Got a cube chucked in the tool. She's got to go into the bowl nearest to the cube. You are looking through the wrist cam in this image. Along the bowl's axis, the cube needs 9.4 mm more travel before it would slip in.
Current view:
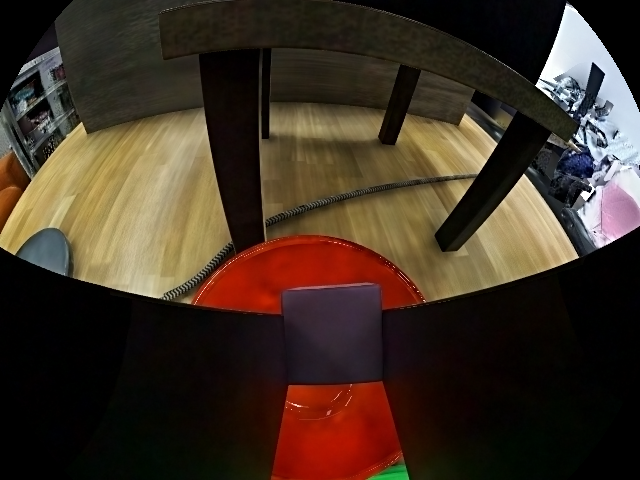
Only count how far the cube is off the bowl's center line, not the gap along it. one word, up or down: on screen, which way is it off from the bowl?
up
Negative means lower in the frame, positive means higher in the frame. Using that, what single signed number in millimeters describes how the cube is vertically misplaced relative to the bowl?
+10.3 mm
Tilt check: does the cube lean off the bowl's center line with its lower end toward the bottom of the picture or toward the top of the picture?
Up
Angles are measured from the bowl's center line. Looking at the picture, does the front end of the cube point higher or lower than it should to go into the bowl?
higher
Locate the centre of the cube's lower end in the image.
[335, 321]
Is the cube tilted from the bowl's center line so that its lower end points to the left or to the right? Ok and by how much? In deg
Right, 11.5°
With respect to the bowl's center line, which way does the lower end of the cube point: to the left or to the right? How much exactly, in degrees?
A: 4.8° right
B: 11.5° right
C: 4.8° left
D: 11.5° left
B
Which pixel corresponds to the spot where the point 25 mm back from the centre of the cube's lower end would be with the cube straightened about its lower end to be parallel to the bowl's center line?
[352, 294]
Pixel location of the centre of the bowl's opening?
[318, 353]
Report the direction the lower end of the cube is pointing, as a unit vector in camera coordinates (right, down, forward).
[0.09, 0.16, 0.98]
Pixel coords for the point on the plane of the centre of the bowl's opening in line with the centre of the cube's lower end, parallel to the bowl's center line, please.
[330, 328]
